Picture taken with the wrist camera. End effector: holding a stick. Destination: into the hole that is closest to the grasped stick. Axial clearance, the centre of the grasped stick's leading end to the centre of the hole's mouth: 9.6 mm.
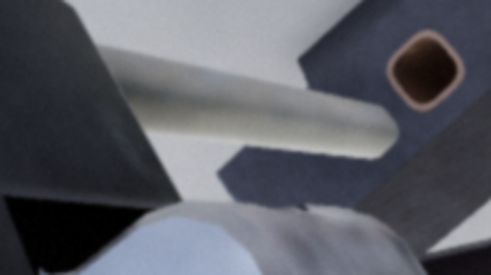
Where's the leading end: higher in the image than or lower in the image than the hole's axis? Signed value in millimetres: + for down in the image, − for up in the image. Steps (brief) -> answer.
Leading end at (376, 132), hole at (424, 70)
Gap along the axis ≈ 9.6 mm
Pushed straight in, it lands at (405, 138)
Its miss has a component of 70.5 px down in the image
Scale that way ≈ 7.83 px/mm
Offset = 70.5 / 7.83 = 9.0 mm
Final answer: 9.0
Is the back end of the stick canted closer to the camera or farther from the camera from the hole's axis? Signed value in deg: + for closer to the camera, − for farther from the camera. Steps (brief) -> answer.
If it were straight, the stick would be seen about 23° from end-on
It's seen about 26° from end-on
Its back end leans 26 - 23 = 3° farther from the camera, so its leading end points closer to the camera
Final answer: -3
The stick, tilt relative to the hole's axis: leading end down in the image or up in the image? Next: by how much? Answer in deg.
Up, 1°
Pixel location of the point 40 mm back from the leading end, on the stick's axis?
(181, 99)
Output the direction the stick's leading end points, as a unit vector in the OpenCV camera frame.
[0.57, 0.09, 0.81]
